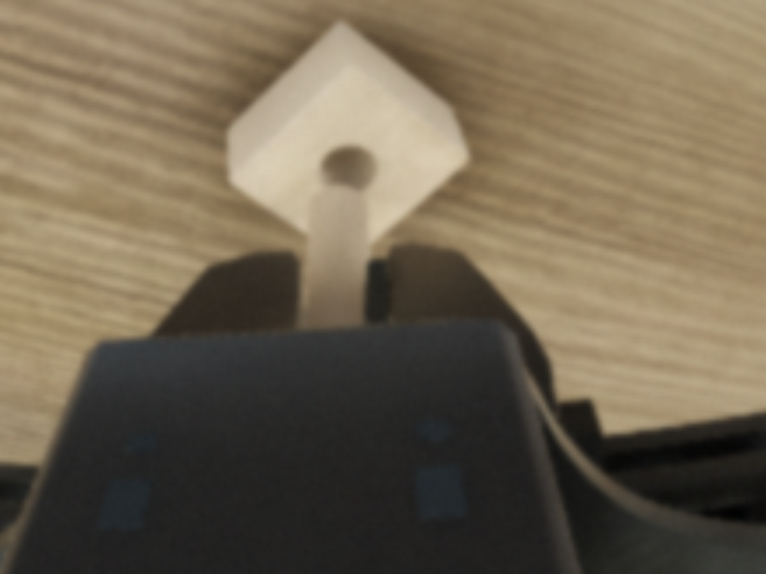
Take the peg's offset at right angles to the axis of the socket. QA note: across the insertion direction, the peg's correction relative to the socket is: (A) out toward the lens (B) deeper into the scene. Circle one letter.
B

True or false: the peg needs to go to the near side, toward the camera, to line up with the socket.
False

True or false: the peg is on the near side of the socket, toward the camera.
True

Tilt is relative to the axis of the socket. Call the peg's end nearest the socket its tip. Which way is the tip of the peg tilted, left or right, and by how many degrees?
Right, 5 degrees

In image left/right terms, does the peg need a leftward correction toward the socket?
No

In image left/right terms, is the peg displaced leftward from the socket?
Yes
